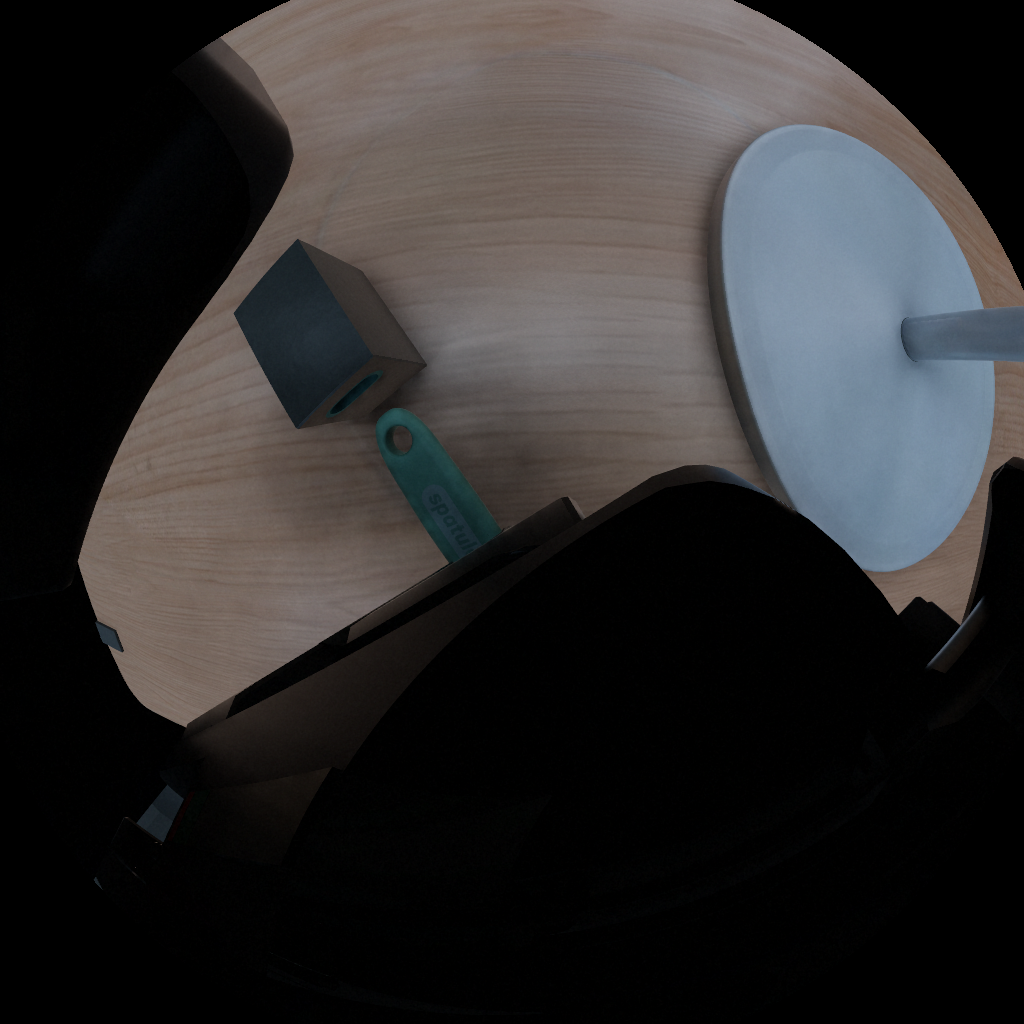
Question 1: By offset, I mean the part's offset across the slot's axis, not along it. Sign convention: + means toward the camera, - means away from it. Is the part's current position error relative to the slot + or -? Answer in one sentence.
The error is +.
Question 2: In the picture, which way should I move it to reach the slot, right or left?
left
